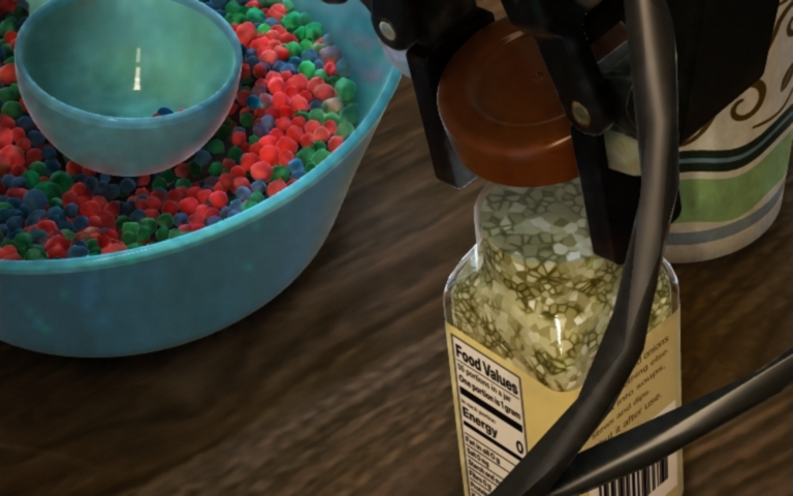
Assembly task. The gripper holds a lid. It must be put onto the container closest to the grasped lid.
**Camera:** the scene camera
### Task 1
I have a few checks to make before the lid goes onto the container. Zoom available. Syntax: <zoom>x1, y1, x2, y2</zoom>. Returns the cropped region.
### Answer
<zoom>370, 0, 750, 380</zoom>
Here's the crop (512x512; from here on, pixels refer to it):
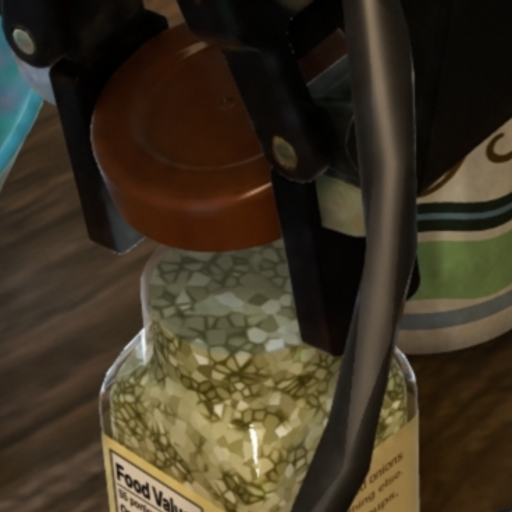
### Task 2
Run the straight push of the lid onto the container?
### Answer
Not yet. Tilt the lid's rear end 11 deg right and 5 deg away from the camera, pivoting on its lower end. Then slide it straight on.
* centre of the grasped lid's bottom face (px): (242, 150)
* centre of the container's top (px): (250, 280)
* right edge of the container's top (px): (362, 272)
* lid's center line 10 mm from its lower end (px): (227, 106)
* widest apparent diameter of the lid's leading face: 281 px
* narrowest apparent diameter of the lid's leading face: 192 px
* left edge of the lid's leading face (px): (107, 179)
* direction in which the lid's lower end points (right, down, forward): [0.29, 0.64, 0.71]
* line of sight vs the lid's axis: 47 deg
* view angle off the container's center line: 48 deg
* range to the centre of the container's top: 53.2 cm
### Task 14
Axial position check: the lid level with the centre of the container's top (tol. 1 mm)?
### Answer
no
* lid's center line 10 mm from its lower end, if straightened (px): (239, 101)
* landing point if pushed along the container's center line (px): (252, 285)
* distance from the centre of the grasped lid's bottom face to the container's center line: 1.2 mm
